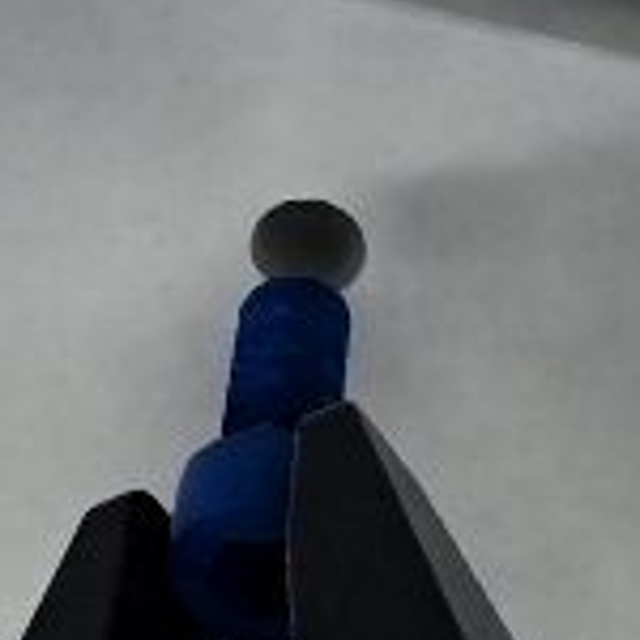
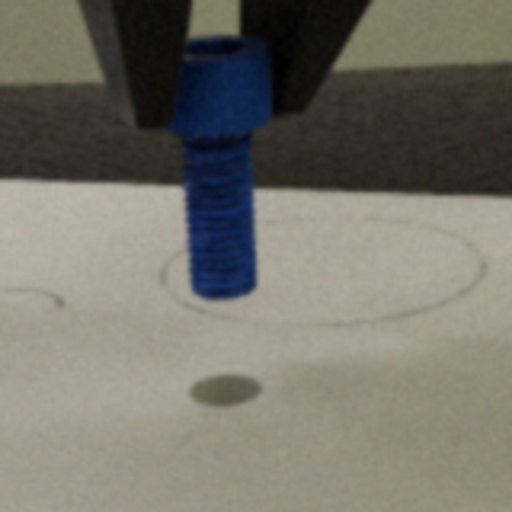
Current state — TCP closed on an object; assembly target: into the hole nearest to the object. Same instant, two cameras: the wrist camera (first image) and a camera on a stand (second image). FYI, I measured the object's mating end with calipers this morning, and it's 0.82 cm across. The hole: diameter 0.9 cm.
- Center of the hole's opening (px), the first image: [308, 249]
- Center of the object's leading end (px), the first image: [295, 315]
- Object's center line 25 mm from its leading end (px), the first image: [266, 546]
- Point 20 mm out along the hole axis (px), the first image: [281, 399]
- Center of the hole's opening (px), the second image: [225, 389]
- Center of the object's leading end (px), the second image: [223, 286]
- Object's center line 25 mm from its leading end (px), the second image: [212, 77]
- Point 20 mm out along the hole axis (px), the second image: [214, 235]
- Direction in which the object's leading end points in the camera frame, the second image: [0.05, 0.85, 0.52]
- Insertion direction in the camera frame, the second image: [0.06, 0.88, 0.47]
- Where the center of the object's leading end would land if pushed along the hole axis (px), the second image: [230, 380]
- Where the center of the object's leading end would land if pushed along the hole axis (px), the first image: [311, 223]
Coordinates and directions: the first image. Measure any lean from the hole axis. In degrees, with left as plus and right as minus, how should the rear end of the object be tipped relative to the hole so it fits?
+2°
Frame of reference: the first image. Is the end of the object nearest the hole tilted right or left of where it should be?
left
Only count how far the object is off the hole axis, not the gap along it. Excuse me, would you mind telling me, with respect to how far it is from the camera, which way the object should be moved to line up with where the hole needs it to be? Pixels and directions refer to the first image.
Farther from the camera
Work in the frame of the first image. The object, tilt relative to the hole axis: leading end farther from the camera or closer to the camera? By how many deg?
Closer, 3°
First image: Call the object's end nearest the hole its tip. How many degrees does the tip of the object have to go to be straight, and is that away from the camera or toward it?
3°, away from the camera
